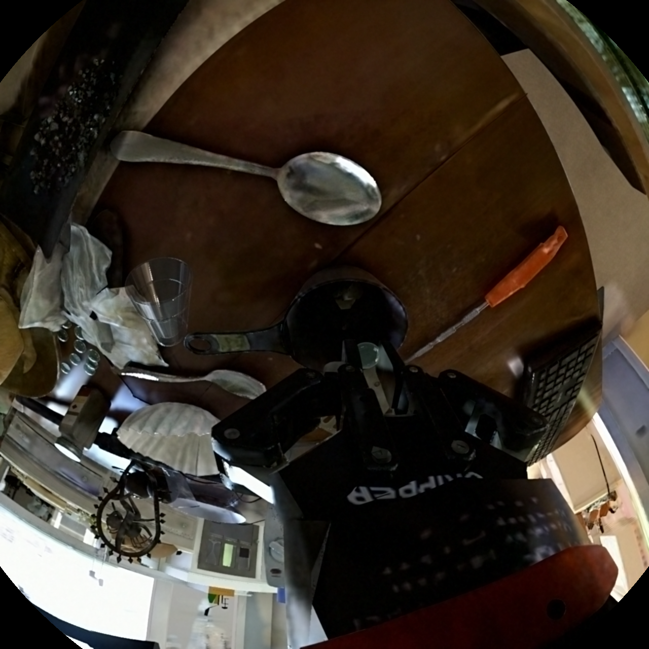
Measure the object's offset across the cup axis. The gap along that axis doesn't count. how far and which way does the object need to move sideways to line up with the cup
10.5 mm left
